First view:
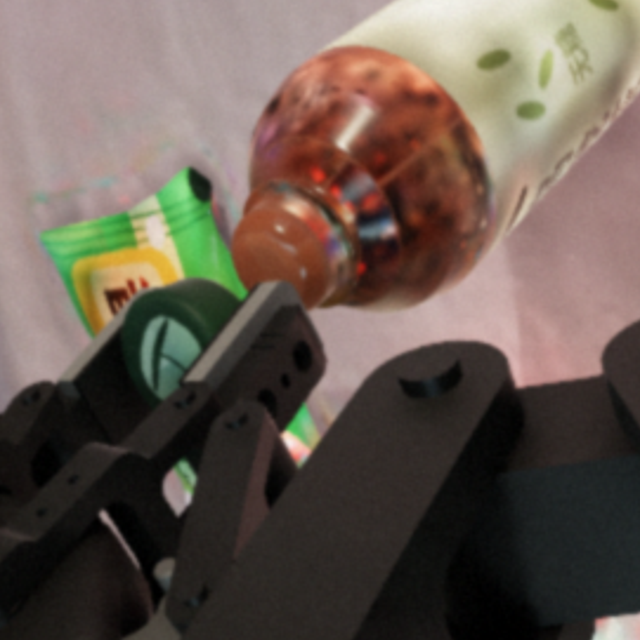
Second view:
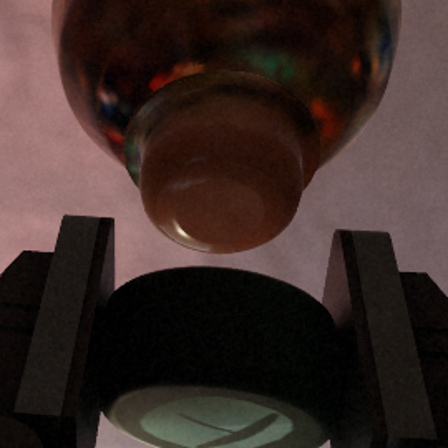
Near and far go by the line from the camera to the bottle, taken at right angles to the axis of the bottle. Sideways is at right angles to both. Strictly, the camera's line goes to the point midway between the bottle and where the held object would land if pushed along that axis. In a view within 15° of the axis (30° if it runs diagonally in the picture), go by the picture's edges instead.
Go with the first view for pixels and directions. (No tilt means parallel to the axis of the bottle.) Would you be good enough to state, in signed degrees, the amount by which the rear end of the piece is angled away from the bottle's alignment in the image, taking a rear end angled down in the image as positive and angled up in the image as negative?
-12.5°
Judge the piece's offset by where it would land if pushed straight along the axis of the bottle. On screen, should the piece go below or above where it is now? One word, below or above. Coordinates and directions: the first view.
above
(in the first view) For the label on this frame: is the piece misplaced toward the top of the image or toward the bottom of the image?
Bottom
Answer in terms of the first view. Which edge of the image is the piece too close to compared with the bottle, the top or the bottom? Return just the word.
bottom
